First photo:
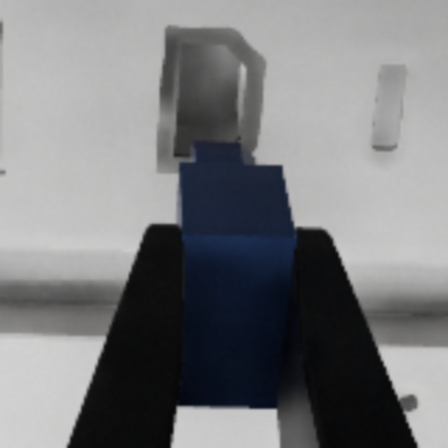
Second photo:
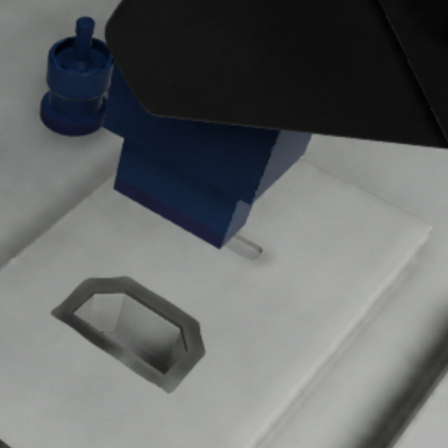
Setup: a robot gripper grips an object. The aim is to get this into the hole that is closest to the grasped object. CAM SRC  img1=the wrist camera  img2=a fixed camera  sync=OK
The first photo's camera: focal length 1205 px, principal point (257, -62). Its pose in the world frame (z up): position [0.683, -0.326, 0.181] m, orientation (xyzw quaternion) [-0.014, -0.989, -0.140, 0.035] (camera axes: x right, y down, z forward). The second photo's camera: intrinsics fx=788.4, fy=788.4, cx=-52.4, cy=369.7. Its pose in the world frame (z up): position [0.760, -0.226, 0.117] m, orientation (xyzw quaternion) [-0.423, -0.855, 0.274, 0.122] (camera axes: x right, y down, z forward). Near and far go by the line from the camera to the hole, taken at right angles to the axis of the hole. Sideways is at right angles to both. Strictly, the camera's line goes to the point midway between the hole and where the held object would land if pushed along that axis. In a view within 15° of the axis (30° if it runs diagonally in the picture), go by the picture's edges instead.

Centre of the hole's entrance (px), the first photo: (210, 102)
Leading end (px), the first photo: (220, 201)
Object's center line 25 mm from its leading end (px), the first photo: (231, 314)
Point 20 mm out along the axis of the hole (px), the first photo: (216, 163)
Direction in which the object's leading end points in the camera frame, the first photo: [-0.08, -0.28, 0.96]
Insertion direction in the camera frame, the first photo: [-0.07, -0.28, 0.96]
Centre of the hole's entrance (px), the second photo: (135, 324)
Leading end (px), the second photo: (181, 202)
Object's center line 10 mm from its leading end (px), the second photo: (199, 142)
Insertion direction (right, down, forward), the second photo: [0.02, 0.57, 0.82]
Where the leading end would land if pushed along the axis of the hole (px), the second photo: (144, 328)
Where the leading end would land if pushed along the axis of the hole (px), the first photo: (212, 112)
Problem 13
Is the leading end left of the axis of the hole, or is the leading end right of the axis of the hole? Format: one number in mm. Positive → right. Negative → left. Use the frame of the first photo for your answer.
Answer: 0.1
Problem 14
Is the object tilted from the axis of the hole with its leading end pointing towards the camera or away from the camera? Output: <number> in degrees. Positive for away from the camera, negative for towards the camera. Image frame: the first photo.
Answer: -0.2
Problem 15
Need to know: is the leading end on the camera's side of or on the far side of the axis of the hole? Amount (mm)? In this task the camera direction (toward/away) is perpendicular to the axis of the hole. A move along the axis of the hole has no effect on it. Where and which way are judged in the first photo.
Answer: Far side, 1.6 mm
